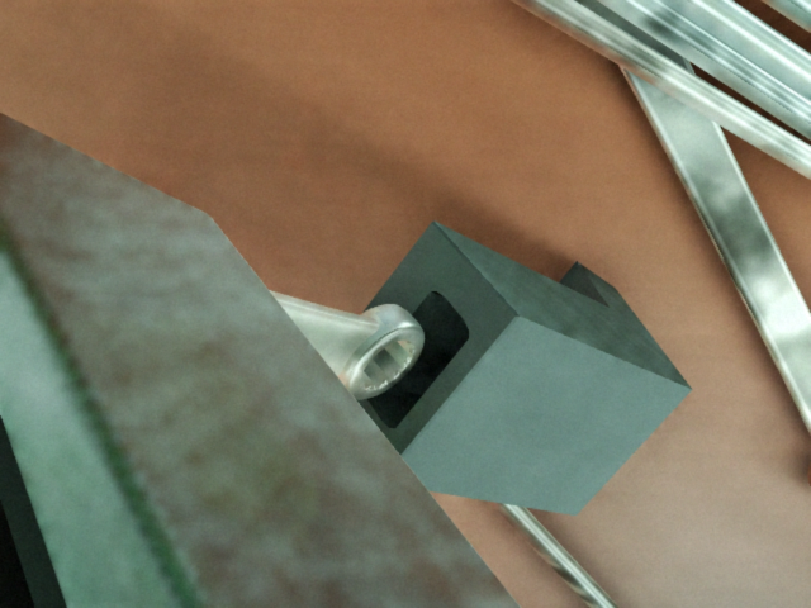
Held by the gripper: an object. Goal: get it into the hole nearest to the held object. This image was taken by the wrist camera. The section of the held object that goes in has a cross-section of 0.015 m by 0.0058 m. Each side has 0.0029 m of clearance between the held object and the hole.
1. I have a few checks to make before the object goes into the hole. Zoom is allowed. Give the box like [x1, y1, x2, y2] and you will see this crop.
[220, 210, 500, 490]
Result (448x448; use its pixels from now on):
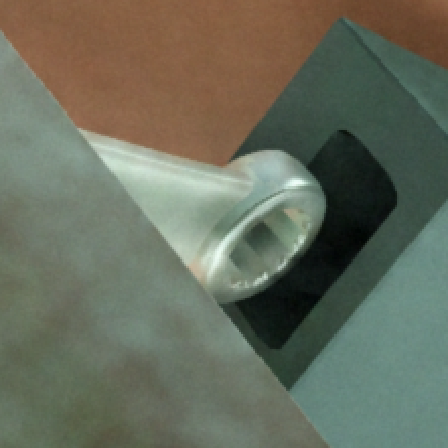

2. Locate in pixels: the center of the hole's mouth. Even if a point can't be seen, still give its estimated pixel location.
(308, 238)

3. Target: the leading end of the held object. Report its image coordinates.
(288, 237)

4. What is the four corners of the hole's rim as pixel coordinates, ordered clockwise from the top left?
(343, 120), (405, 195), (272, 358), (218, 278)

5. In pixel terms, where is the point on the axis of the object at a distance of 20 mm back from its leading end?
(172, 208)

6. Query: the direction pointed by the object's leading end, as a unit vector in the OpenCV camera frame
[0.49, 0.17, 0.86]

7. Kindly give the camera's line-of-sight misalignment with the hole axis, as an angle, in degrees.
43 degrees

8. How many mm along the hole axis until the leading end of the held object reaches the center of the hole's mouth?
1.6 mm

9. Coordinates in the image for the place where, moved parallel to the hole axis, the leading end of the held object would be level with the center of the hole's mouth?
(299, 240)

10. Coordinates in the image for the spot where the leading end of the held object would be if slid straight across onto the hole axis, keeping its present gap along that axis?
(296, 235)

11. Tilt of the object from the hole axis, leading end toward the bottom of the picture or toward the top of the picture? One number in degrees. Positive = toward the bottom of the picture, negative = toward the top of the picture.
-2

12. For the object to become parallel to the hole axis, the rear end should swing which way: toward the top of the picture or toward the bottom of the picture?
Up

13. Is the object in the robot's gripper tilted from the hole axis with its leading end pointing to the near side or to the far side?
Far side

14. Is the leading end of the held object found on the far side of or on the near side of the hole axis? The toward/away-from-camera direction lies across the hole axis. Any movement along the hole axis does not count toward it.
Far side

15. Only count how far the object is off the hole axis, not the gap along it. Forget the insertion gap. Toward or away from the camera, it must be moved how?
Toward the camera

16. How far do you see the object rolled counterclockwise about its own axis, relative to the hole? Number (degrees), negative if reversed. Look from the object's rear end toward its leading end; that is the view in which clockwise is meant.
1
